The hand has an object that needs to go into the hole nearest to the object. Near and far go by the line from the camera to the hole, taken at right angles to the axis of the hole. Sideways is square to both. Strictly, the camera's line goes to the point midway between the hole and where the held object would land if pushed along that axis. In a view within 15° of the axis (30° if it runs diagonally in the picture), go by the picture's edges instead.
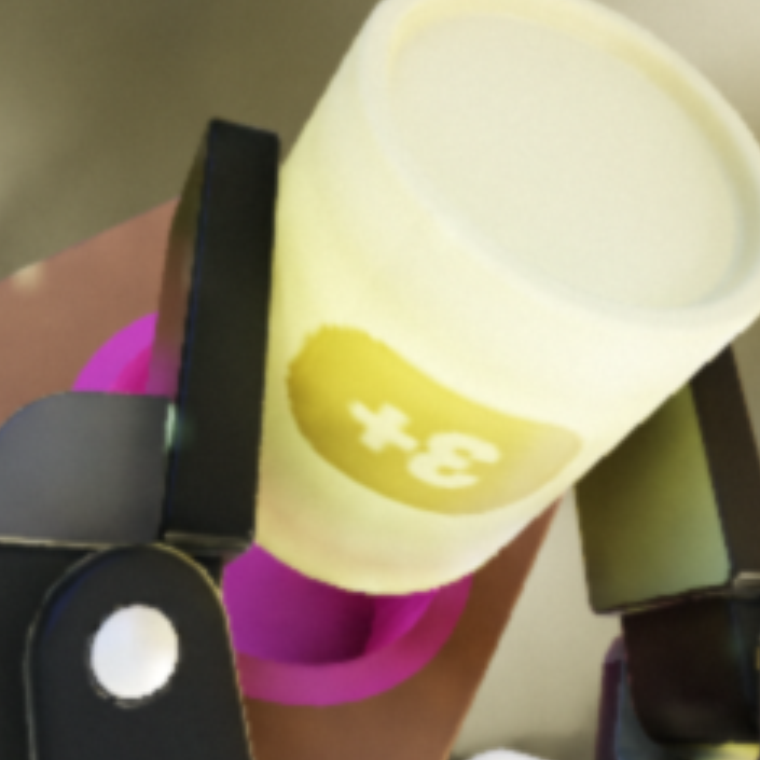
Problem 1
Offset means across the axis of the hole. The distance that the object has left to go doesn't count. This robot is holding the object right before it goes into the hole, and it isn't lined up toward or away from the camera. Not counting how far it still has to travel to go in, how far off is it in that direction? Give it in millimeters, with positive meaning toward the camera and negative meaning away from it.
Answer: -3 mm
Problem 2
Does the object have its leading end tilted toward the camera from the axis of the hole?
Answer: No
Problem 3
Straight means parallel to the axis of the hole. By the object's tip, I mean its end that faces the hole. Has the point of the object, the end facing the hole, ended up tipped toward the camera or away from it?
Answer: Away from it
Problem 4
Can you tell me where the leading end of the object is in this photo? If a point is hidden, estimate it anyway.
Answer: (369, 394)
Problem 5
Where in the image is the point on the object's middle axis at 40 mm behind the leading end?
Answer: (529, 193)
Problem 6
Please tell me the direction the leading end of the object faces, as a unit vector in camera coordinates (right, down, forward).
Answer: [-0.33, 0.57, 0.75]
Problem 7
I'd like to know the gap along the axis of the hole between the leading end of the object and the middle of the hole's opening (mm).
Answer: 17 mm
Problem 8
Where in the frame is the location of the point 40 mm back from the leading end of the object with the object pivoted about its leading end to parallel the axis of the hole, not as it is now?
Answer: (559, 147)
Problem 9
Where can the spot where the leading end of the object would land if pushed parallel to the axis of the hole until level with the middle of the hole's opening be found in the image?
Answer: (311, 469)
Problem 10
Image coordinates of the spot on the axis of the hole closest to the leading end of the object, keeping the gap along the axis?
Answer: (341, 390)
